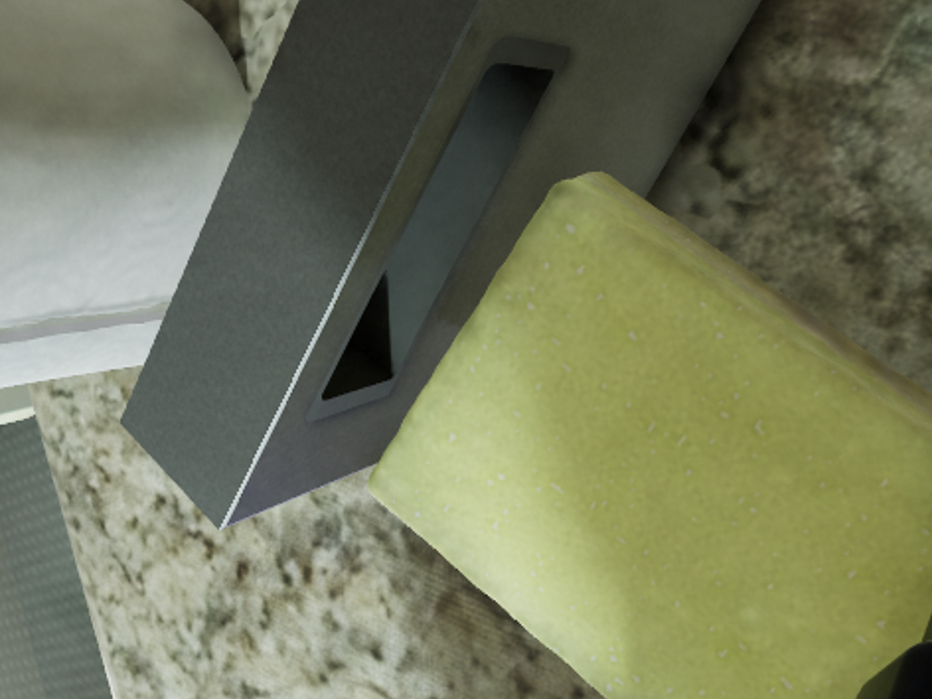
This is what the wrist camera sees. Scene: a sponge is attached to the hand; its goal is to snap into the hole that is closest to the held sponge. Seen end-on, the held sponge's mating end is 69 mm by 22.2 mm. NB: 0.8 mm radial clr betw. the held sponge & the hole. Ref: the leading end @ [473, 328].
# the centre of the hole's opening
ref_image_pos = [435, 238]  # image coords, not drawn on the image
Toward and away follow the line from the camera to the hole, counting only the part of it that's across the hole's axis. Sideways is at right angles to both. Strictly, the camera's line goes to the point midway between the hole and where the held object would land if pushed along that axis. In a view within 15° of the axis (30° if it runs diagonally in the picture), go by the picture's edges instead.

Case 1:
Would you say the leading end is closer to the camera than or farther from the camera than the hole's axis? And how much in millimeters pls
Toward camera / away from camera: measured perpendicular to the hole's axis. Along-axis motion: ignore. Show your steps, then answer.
Leading end at [473, 328], hole at [435, 238]
Gap along the axis ≈ 14.9 mm
Pushed straight in, it lands at [414, 280]
Its miss has a component of 9.5 px farther from the camera
Scale that way ≈ 2.31 px/mm
Offset = 9.5 / 2.31 = 4.1 mm
Answer: 4.1 mm farther
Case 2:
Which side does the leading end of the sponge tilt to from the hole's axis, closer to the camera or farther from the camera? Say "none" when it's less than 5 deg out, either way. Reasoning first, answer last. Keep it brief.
If it were straight, the sponge would be seen about 69° from end-on
It's seen about 78° from end-on
Its rear end leans 78 - 69 = 9° farther from the camera, so its leading end points closer to the camera
Answer: Closer
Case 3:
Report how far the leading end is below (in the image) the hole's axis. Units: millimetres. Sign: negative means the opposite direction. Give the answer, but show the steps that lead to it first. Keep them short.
Leading end at [473, 328], hole at [435, 238]
Gap along the axis ≈ 14.9 mm
Pushed straight in, it lands at [414, 280]
Its miss has a component of 46.5 px down in the image
Scale that way ≈ 5.47 px/mm
Offset = 46.5 / 5.47 = 8.5 mm
Answer: 8.5
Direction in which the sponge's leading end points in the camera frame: [-0.77, -0.57, 0.30]
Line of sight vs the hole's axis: 65 deg
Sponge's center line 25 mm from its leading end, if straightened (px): [582, 416]
